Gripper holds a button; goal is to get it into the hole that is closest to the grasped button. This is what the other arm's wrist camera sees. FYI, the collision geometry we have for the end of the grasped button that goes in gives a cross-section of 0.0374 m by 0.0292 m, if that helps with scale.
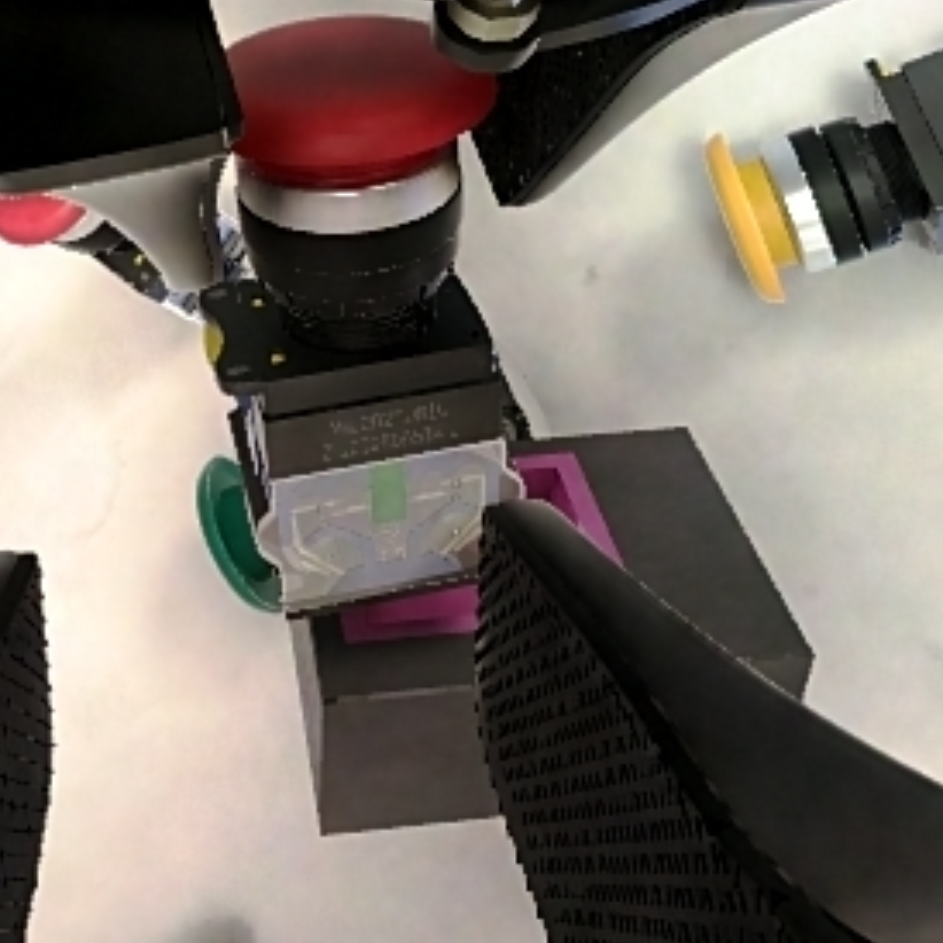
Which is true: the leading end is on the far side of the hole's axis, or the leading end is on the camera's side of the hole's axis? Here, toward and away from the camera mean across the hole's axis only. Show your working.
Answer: Leading end at (372, 531), hole at (468, 540)
Gap along the axis ≈ 15.0 mm
Pushed straight in, it lands at (370, 601)
Its miss has a component of 70.6 px towards the camera
Scale that way ≈ 4.73 px/mm
Offset = 70.6 / 4.73 = 14.9 mm
=> Camera's side
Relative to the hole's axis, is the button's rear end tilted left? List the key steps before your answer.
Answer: Leading end at (372, 531)
50 mm back along its center line: (354, 242)
If it were straight, that would be at (382, 255)
The difference has a component of 30.5 px left
At about 7.59 px/mm, that's 30.5 / 7.59 = 4.0 mm
Its rear end leans asin(4.0 / 50) = 5° that way, so its leading end points right
=> Yes
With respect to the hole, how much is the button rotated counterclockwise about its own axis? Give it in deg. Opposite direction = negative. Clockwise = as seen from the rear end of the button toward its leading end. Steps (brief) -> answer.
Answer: Across its leading end, its midline runs from (265, 552) to (477, 511)
Matched to the hole, that would run from (264, 546) to (480, 517)
So it's rolled about 4° counterclockwise
=> 4
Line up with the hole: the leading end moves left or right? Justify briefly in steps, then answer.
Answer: Leading end at (372, 531), hole at (468, 540)
Gap along the axis ≈ 15.0 mm
Pushed straight in, it lands at (370, 601)
Its miss has a component of 94.3 px left
Scale that way ≈ 6.3 px/mm
Offset = 94.3 / 6.3 = 15.0 mm
=> Right
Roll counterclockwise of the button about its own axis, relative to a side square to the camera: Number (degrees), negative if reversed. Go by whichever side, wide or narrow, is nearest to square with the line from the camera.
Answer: 12
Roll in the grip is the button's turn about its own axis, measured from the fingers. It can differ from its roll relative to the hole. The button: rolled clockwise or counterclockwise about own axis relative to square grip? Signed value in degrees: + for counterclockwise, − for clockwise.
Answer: -5
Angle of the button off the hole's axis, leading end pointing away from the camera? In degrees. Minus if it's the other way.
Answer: -3
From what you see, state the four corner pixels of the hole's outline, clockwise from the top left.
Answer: (338, 485), (556, 466), (613, 601), (367, 624)
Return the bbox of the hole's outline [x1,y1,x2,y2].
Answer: [338, 466, 613, 624]
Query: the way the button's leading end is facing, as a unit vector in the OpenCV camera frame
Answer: [0.08, 0.89, 0.45]
